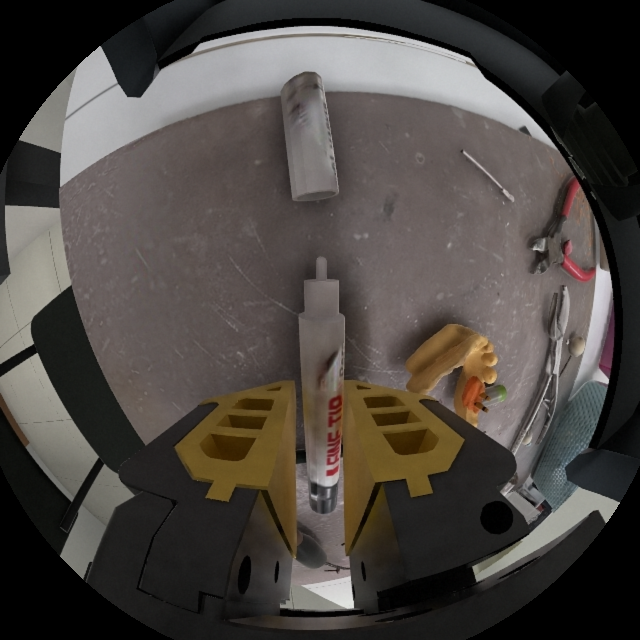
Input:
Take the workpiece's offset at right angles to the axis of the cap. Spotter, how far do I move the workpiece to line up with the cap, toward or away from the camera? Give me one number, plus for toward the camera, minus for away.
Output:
-3 mm

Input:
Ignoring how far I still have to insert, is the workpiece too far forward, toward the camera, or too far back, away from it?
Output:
It's too far forward.

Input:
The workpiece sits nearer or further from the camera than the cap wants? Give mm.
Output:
Nearer, 3 mm.

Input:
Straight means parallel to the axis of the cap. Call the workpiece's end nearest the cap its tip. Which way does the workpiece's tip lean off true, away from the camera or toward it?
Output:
Away

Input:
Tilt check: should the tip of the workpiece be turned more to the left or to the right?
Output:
left

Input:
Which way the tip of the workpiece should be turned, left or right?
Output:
It should be turned to the left.

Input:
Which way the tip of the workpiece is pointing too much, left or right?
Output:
It points too much to the right.
